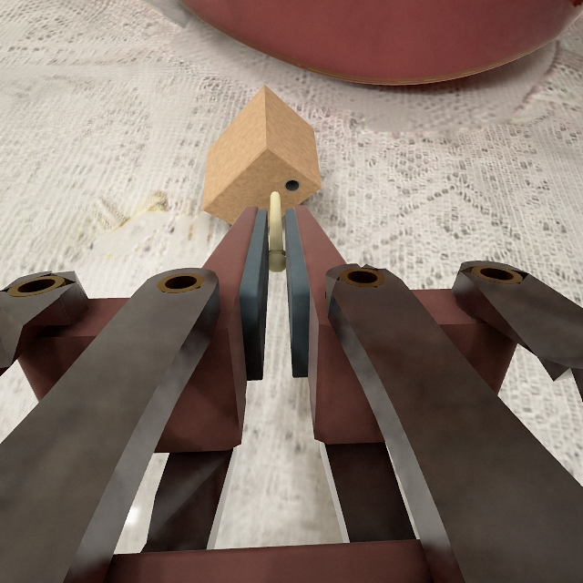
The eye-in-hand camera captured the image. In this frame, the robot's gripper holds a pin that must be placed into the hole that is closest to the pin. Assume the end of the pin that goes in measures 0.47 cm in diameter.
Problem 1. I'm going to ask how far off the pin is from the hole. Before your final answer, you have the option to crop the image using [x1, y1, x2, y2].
[160, 90, 360, 290]
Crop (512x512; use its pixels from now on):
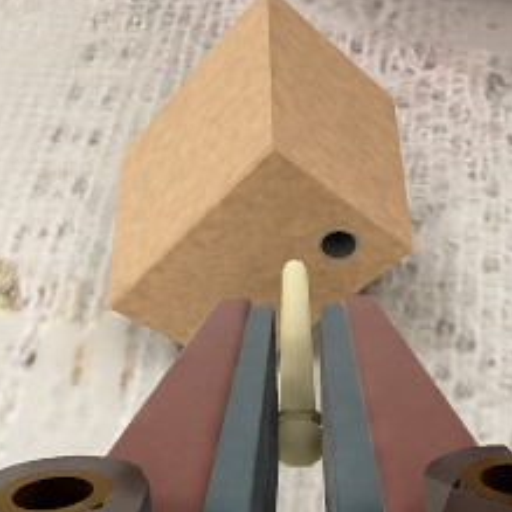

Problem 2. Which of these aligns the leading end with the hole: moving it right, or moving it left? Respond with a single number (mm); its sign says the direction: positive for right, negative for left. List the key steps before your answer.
Leading end at (294, 264), hole at (338, 245)
Gap along the axis ≈ 15.6 mm
Pushed straight in, it lands at (290, 187)
Its miss has a component of 43.9 px left
Scale that way ≈ 6.33 px/mm
Offset = 43.9 / 6.33 = 6.9 mm
So: 6.9

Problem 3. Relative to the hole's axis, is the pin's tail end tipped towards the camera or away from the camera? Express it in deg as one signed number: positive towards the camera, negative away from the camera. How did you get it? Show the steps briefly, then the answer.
If it were straight, the pin would be seen about 46° from end-on
It's seen about 59° from end-on
Its tail end leans 59 - 46 = 13° away from the camera, so its leading end points towards the camera
So: -13

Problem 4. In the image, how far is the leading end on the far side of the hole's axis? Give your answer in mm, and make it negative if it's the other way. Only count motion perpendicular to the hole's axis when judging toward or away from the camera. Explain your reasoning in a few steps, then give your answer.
Leading end at (294, 264), hole at (338, 245)
Gap along the axis ≈ 15.6 mm
Pushed straight in, it lands at (290, 187)
Its miss has a component of 60.8 px towards the camera
Scale that way ≈ 4.91 px/mm
Offset = 60.8 / 4.91 = 12.4 mm
So: -12.4

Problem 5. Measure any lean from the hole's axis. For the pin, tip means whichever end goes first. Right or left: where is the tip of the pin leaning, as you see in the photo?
right

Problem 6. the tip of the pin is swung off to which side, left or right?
right
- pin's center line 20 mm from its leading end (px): (297, 396)
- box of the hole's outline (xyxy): [321, 231, 356, 257]
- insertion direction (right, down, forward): [-0.06, -0.89, 0.45]
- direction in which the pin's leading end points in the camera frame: [-0.03, -0.97, 0.23]
